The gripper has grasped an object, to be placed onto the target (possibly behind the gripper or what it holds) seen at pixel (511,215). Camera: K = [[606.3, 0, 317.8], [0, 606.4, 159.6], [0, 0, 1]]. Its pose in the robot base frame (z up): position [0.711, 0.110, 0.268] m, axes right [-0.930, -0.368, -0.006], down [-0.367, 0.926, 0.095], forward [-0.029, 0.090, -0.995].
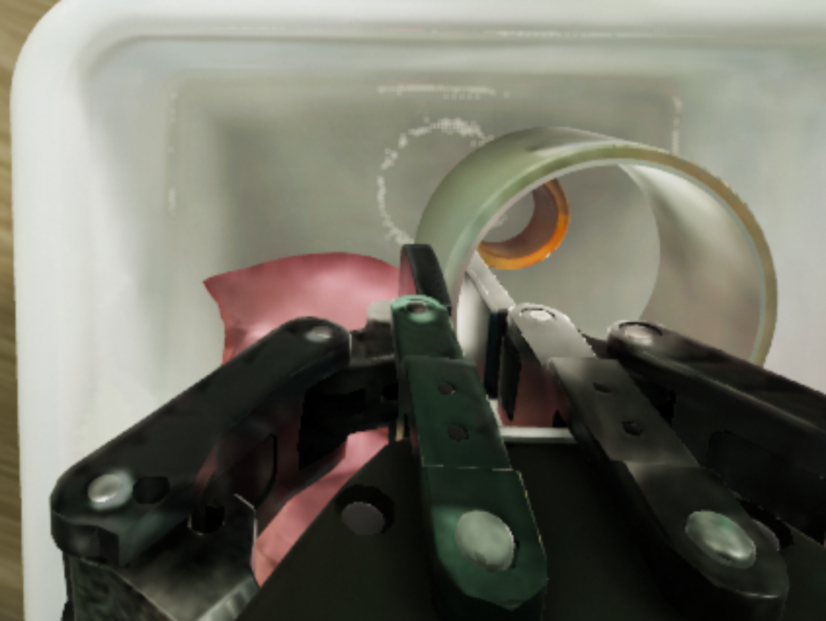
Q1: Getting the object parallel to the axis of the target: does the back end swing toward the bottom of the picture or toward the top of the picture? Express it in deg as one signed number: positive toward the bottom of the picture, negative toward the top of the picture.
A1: -3.0

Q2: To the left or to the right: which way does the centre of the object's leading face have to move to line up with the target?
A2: right

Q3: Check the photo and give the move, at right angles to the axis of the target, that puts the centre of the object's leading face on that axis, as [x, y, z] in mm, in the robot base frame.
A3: [-2.3, -7.1, 0.0]

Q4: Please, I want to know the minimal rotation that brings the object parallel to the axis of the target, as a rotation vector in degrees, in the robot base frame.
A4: [3, 1, 0]

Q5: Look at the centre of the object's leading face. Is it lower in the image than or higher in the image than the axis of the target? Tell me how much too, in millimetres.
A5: lower, 5.8 mm

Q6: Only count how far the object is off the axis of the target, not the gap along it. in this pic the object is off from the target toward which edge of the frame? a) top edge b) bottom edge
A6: b

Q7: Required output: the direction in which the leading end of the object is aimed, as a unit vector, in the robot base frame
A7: [0.01, -0.05, -1.00]
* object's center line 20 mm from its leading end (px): (567, 282)
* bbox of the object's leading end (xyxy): [412, 127, 674, 385]
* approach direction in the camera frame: [0.01, -0.09, 1.00]
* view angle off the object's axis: 26.0 degrees
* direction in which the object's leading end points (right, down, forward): [0.01, -0.15, 0.99]
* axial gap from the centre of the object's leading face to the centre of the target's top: 48.6 mm
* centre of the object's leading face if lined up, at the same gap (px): (558, 243)
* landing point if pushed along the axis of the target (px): (499, 229)
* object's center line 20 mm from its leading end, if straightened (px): (568, 278)
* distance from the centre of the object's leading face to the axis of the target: 7.4 mm
